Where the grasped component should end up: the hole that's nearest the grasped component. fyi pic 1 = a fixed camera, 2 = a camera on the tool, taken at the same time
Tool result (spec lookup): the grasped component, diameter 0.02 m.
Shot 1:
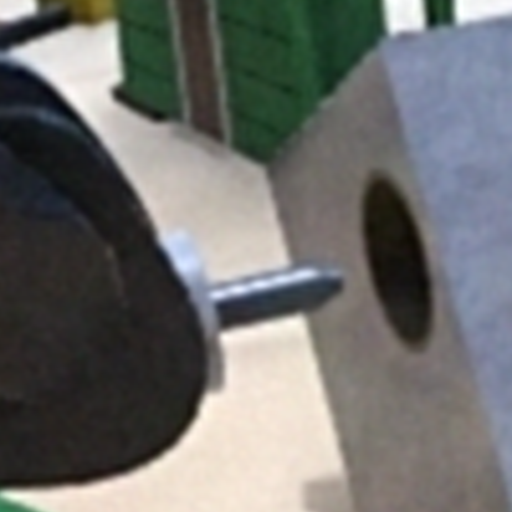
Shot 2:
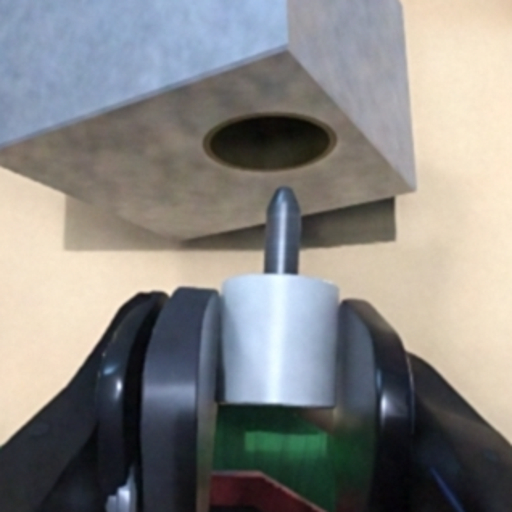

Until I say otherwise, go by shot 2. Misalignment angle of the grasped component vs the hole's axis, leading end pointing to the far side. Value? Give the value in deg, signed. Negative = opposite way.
-2
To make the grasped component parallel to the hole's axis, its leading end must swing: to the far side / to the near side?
Far side
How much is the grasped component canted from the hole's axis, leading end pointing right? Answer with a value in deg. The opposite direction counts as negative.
+5
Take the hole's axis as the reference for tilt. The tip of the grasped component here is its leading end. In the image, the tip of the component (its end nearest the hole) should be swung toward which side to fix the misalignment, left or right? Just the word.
left
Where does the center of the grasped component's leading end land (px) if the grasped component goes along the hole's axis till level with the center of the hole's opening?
(283, 144)
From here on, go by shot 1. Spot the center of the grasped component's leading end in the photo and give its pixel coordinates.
(341, 281)
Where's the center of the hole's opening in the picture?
(395, 261)
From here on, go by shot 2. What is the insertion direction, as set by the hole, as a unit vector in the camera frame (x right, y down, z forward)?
[-0.03, -0.98, 0.20]
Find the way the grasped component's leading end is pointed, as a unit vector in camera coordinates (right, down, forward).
[0.05, -0.99, 0.16]
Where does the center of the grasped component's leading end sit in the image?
(284, 188)
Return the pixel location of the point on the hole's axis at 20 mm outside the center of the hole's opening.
(273, 254)
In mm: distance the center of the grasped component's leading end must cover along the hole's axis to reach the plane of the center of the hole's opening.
8 mm
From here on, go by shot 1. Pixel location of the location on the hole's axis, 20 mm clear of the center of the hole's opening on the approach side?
(243, 295)
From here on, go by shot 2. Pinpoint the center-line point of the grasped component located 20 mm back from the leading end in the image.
(279, 301)
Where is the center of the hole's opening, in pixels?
(269, 144)
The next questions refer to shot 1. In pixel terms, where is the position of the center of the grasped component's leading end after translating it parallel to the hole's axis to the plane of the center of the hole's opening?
(403, 267)
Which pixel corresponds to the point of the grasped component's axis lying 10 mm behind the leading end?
(262, 298)
